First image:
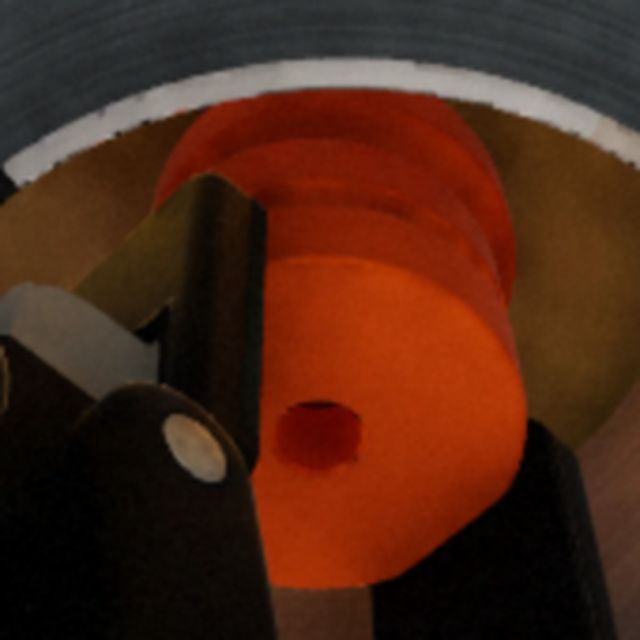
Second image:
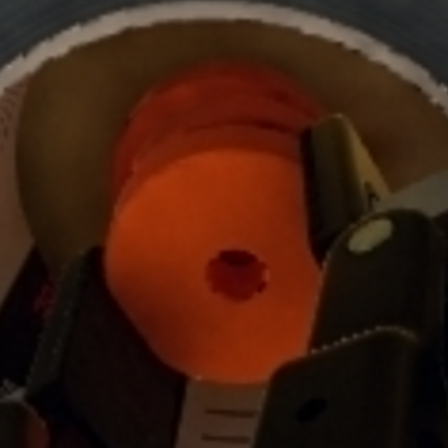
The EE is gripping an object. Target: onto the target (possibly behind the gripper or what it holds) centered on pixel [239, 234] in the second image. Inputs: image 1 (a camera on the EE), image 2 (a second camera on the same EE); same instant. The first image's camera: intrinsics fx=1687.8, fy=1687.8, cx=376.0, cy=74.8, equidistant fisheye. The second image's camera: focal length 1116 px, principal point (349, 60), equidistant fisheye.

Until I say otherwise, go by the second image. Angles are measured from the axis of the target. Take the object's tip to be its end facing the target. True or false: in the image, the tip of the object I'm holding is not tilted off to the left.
False

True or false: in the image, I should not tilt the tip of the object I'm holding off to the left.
True

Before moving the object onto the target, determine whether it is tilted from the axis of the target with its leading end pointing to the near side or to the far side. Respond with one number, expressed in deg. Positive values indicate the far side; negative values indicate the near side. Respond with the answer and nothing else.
-1.3

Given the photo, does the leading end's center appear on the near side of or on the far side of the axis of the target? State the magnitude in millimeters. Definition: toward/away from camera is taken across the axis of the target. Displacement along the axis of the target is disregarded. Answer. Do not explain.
0.1 mm to the near side

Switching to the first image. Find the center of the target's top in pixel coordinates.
(316, 358)

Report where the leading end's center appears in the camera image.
(317, 372)

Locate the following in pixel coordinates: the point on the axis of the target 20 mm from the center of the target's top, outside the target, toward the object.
(321, 484)

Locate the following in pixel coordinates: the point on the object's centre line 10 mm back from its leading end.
(318, 439)

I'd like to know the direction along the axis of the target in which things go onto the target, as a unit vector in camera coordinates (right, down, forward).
[-0.05, -0.37, 0.93]

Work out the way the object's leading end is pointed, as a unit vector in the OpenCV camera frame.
[-0.04, -0.42, 0.91]

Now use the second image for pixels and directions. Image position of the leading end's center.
(237, 241)

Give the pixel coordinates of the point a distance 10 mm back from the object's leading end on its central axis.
(237, 275)

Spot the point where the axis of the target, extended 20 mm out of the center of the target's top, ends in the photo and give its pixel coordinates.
(229, 299)

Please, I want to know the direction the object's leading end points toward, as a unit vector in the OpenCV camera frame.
[-0.08, -0.30, 0.95]

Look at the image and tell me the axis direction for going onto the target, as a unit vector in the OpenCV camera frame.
[-0.03, -0.27, 0.96]

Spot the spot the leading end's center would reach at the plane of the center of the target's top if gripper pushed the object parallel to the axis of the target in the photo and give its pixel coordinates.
(239, 234)

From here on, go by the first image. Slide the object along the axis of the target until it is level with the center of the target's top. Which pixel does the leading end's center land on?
(316, 358)

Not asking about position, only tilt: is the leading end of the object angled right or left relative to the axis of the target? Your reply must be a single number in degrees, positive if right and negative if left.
1.0

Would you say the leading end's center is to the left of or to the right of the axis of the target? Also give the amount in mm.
0.1 mm right
